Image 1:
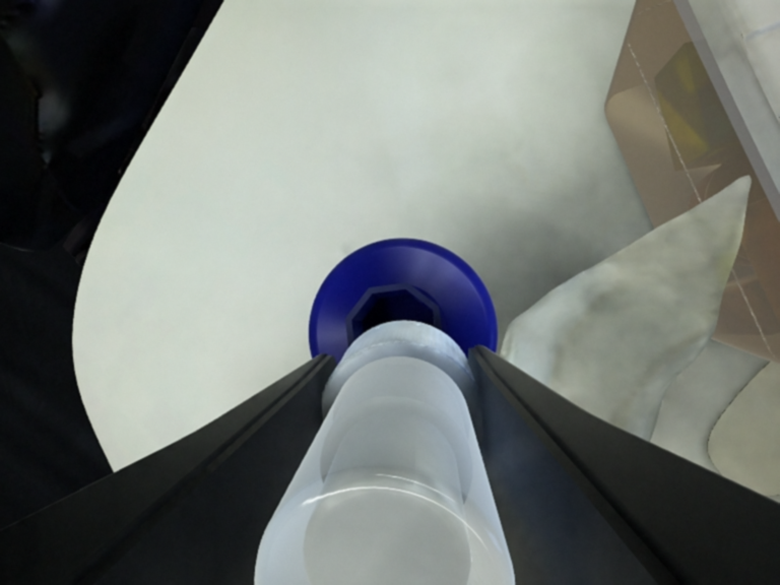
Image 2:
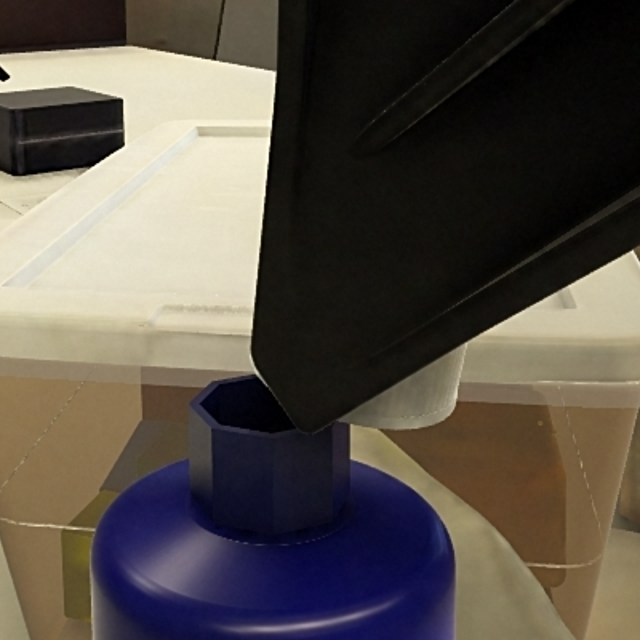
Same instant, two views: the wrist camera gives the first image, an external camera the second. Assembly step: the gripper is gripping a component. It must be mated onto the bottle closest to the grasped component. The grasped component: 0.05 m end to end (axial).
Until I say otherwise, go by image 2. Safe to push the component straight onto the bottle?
Not yet. Tilt the component's tail end 11° left and 3° farther from the camera, pivoting on its leading end. Shift the component 11 mm left and 2 mm farther from the camera. Then push it straight on.
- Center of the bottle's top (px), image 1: (393, 332)
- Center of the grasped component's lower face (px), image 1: (404, 388)
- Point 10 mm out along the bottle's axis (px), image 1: (388, 332)
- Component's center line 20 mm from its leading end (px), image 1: (399, 432)
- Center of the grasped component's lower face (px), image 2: (351, 376)
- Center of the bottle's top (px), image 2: (268, 403)
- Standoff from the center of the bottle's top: 5 mm
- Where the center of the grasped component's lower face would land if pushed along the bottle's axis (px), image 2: (351, 411)
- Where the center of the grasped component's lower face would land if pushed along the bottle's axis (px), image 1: (406, 384)
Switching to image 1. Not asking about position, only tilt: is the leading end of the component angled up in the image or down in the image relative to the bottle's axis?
Up
